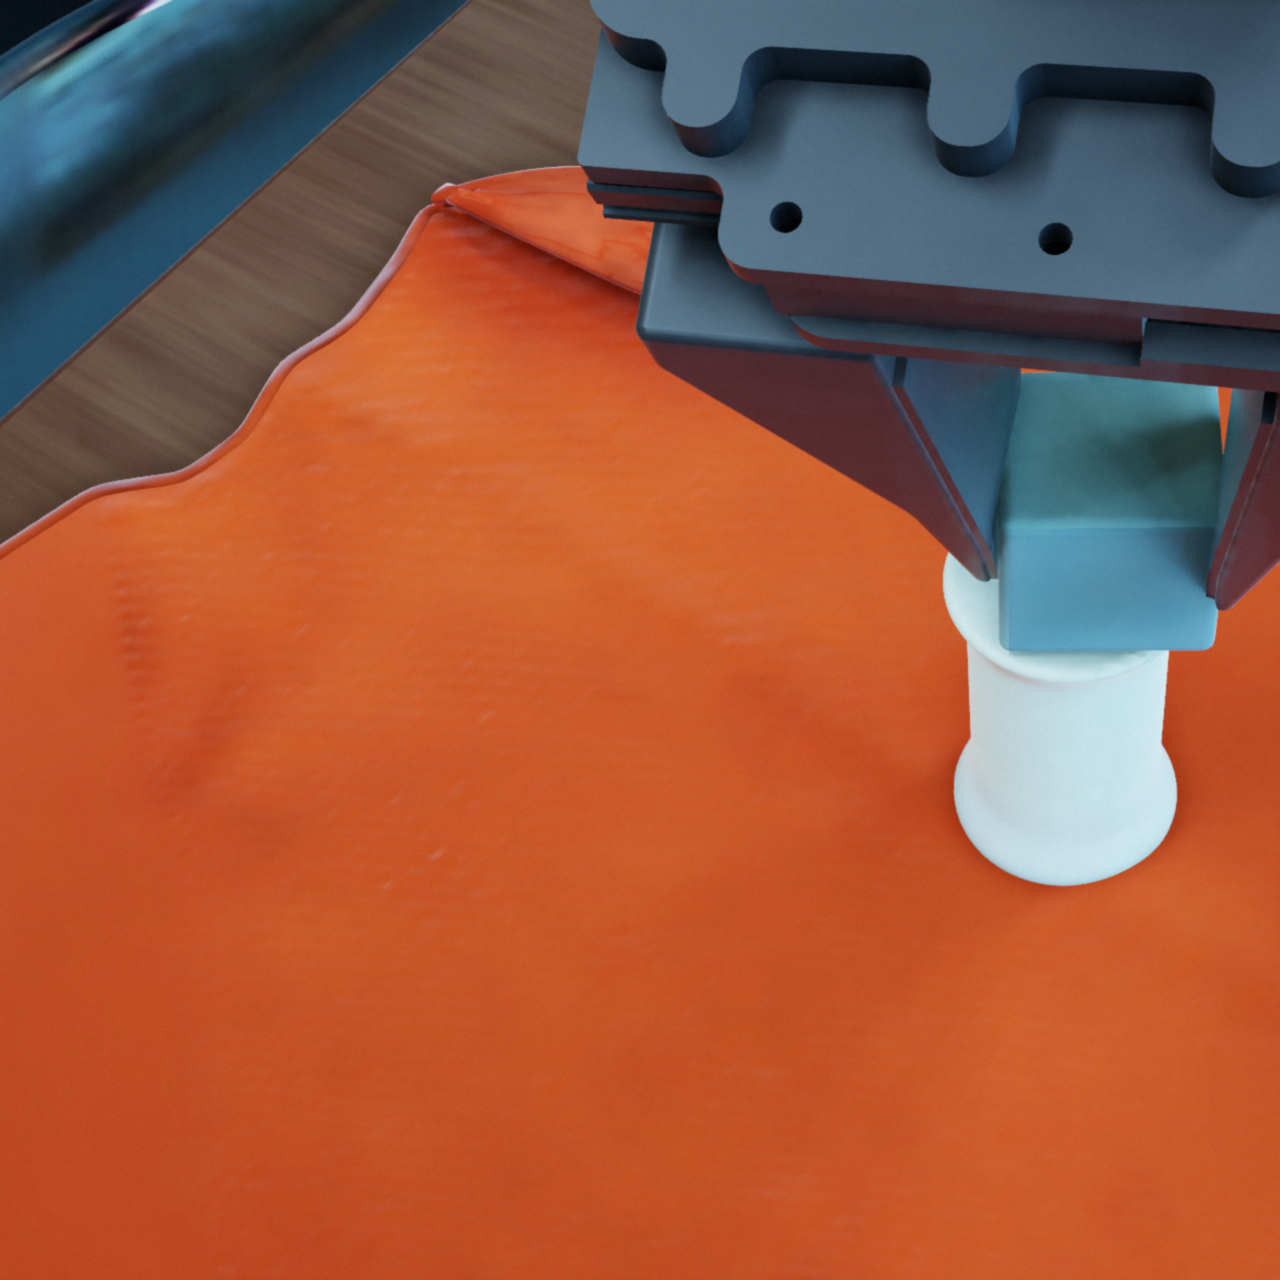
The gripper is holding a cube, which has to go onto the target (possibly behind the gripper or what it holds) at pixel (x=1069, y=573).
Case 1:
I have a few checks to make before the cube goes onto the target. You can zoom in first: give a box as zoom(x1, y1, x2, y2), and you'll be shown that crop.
zoom(750, 310, 1280, 840)
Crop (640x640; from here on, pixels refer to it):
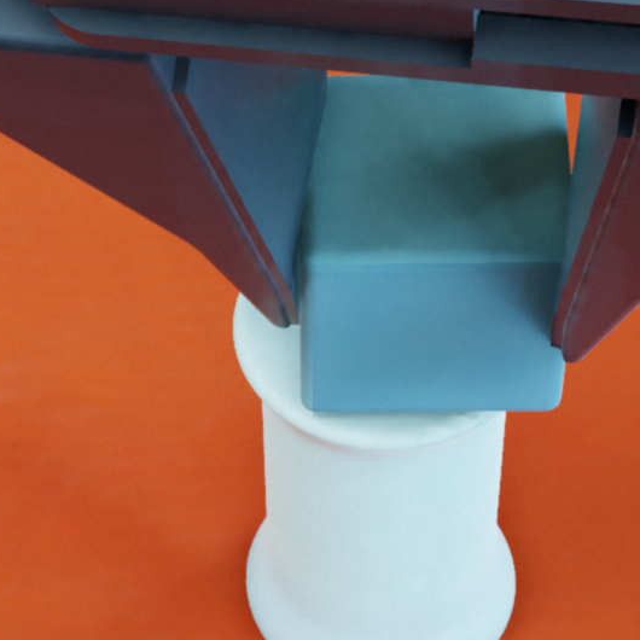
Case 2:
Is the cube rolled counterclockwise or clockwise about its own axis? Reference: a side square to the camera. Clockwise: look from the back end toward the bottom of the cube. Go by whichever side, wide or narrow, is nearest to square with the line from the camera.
Counterclockwise
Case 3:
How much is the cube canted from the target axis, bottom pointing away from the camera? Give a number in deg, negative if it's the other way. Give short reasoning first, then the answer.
Bottom at [426, 320]
20 mm back along its center line: [433, 182]
If it were straight, that would be at [432, 186]
The difference has a component of 3.5 px away from the camera
At about 8.49 px/mm, that's 3.5 / 8.49 = 0.4 mm
Its back end leans asin(0.4 / 20) = 1° that way, so its bottom points toward the camera
Answer: -1
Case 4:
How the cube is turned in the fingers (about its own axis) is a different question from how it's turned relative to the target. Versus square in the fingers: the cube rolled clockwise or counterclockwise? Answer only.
Counterclockwise
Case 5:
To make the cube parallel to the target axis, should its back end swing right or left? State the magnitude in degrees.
0°
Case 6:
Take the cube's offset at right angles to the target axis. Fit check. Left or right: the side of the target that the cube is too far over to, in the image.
Right
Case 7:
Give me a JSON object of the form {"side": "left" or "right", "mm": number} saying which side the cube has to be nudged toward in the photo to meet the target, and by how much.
{"side": "left", "mm": 3.9}
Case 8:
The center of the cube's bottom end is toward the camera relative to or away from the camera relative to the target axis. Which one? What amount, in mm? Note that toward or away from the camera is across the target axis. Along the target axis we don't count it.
0.5 mm toward
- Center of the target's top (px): [385, 317]
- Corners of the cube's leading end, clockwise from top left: [299, 229], [547, 226], [561, 416], [300, 417]
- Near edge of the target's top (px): [379, 442]
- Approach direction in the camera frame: [0.13, 0.58, 0.80]
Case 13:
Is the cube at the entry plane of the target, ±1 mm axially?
Yes
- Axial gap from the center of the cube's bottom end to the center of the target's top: 0.5 mm
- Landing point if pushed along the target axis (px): [425, 323]
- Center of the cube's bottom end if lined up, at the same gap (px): [385, 314]
